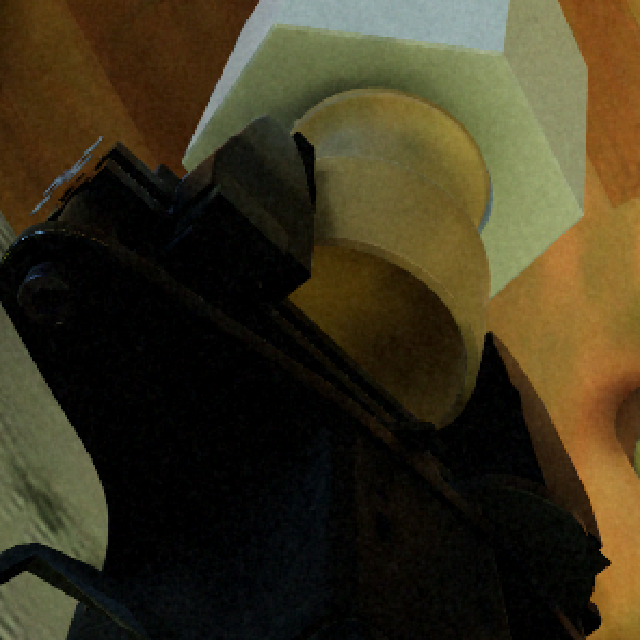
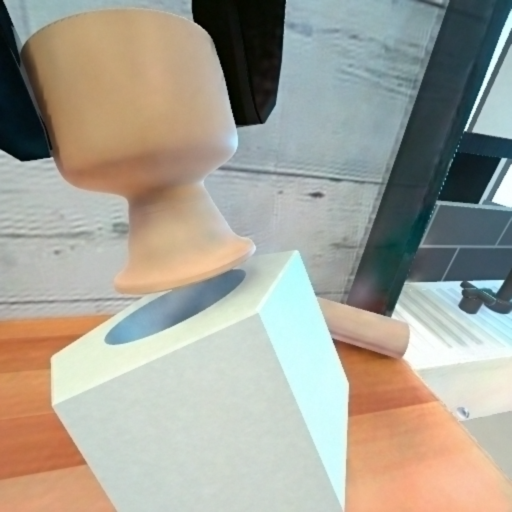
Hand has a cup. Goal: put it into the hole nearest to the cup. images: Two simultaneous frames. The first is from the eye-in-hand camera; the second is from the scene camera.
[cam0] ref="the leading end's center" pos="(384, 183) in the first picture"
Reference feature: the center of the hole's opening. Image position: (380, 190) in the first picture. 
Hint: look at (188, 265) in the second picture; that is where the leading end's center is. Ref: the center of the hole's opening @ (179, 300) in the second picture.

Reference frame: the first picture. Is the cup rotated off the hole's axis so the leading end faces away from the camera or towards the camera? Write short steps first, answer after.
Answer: If it were straight, the cup would be seen about 41° from end-on
It's seen about 31° from end-on
Its rear end leans 41 - 31 = 10° towards the camera, so its leading end points away from the camera
So: away

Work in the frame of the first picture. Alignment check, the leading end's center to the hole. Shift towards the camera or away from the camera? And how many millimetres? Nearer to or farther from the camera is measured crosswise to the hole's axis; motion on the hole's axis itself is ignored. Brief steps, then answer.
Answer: The first picture: leading end at (384, 183), hole at (380, 190)
The second picture: leading end at (188, 265), hole at (179, 300)
Let g be the gap along the axis, d the offset away from the first picture's camera, and s the offset to the right in the first picture
s ≈ 0.3 mm
In the first picture it looks -1.7 mm out along the axis: 0.66 g + 0.75 d = -1.7
In the second picture it looks 8.5 mm out along the axis: 0.98 g + 0.16 d - 0.14 s = 8.5
Solving: g = 10.6 mm, d = -11.6 mm
So: away, 11.6 mm
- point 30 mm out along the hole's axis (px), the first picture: (357, 288)
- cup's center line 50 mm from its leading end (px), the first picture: (340, 335)
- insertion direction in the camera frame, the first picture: [0.12, -0.69, 0.71]
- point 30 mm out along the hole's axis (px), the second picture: (139, 217)
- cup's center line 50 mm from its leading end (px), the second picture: (135, 88)
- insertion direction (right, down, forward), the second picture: [0.37, 0.91, 0.18]
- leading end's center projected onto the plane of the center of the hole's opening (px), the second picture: (202, 295)
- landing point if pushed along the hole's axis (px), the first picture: (391, 151)
